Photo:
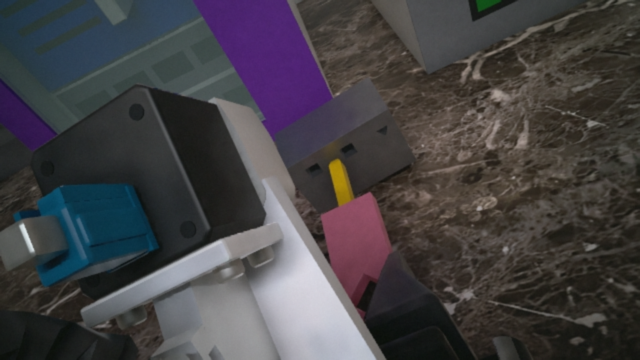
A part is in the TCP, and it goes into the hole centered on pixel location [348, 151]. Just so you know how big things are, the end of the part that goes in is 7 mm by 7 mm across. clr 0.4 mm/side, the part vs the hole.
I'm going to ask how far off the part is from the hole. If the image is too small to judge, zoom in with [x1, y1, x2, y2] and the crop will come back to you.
[290, 110, 390, 210]
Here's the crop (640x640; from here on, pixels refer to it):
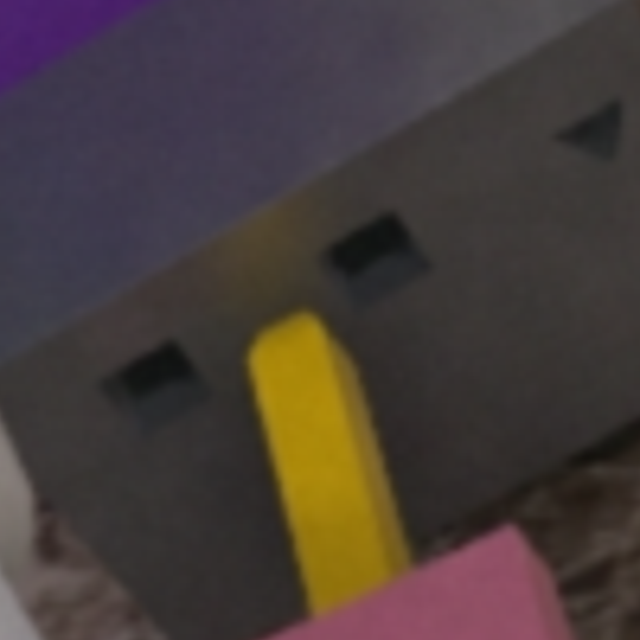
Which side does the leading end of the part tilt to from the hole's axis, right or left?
Right
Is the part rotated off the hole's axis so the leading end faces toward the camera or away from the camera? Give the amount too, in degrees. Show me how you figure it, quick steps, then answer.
Leading end at (294, 336)
30 mm back along its center line: (368, 611)
If it were straight, that would be at (380, 565)
The difference has a component of 42.5 px away from the camera
At about 9.27 px/mm, that's 42.5 / 9.27 = 4.6 mm
Its rear end leans asin(4.6 / 30) = 9° that way, so its leading end points toward the camera
Final answer: Toward, 9°
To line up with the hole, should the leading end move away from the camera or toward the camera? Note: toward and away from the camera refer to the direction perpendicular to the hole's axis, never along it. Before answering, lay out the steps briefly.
Leading end at (294, 336), hole at (373, 263)
Gap along the axis ≈ 3.7 mm
Pushed straight in, it lands at (284, 310)
Its miss has a component of 11.3 px away from the camera
Scale that way ≈ 9.18 px/mm
Offset = 11.3 / 9.18 = 1.2 mm
Final answer: Toward
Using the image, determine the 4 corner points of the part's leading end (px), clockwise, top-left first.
(248, 332), (308, 302), (339, 339), (279, 369)
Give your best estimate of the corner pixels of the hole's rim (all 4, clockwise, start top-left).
(312, 256), (392, 209), (433, 269), (354, 315)
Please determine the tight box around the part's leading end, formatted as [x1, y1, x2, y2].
[248, 302, 339, 369]
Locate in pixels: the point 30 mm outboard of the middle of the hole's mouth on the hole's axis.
(466, 483)
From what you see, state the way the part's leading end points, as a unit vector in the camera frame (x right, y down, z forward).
[-0.17, -0.74, 0.65]
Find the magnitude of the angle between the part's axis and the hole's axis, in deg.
10°
